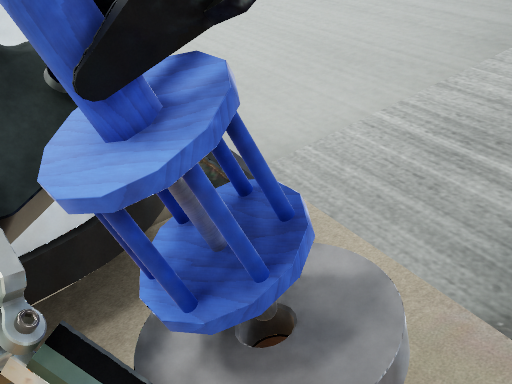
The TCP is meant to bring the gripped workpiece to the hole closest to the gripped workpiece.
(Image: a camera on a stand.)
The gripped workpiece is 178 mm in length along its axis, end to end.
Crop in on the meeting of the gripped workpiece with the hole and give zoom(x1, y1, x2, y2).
zoom(220, 200, 380, 360)
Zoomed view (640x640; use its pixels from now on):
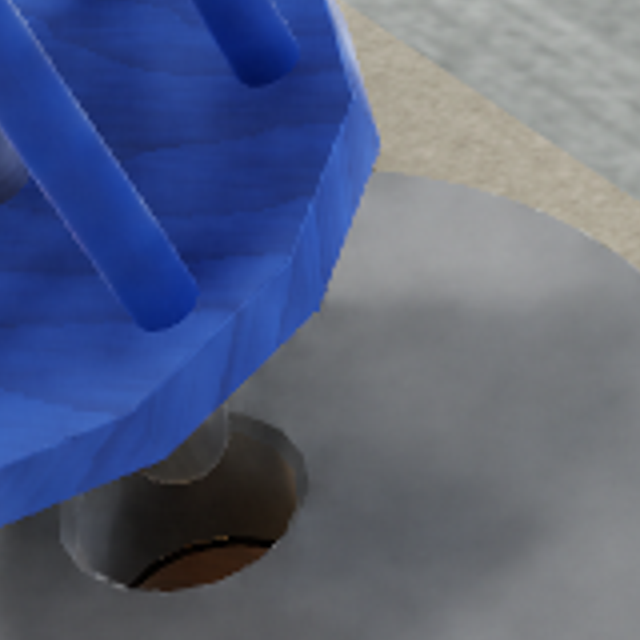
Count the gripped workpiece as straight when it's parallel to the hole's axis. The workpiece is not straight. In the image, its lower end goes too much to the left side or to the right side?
right
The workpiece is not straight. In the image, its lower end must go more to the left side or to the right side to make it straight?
left
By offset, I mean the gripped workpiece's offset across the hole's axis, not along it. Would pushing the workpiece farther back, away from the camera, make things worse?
Yes
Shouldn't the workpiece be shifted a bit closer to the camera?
Yes
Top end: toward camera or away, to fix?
away
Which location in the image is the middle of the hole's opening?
[182, 499]
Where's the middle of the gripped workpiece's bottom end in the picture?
[196, 460]
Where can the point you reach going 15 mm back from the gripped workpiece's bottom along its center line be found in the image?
[108, 335]
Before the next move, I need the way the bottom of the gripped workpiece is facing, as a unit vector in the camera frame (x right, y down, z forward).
[0.42, 0.69, 0.59]
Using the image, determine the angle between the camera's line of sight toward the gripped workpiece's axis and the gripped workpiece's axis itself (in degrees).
44
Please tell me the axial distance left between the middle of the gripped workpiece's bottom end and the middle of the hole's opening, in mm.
2.5
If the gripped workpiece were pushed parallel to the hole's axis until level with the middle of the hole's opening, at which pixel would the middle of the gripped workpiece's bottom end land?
[203, 486]
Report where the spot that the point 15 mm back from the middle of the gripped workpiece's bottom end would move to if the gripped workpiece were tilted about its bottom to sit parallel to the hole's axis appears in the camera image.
[152, 300]
